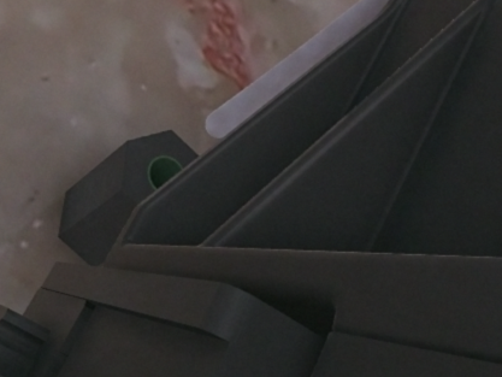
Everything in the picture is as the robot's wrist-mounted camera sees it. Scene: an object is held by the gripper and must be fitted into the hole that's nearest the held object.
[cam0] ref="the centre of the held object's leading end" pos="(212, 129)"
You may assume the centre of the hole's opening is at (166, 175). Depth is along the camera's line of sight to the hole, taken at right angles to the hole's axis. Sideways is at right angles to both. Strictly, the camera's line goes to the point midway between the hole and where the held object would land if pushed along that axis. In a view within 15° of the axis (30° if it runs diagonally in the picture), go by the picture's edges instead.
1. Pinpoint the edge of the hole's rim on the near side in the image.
(153, 185)
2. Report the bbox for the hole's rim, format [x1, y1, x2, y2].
[149, 158, 183, 193]
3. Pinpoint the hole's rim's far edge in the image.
(179, 166)
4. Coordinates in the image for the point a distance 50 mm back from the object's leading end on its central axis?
(348, 29)
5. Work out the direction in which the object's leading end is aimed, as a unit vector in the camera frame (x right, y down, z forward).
[-0.59, 0.44, 0.68]
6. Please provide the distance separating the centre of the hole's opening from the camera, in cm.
23.2 cm
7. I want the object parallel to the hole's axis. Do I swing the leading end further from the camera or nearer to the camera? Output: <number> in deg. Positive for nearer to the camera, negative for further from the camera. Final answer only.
-1
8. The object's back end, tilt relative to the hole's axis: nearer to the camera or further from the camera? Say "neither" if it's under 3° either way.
neither
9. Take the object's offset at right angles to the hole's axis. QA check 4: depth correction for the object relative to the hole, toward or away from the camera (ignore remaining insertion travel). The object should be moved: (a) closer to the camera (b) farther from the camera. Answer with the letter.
b
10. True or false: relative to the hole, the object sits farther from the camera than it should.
False
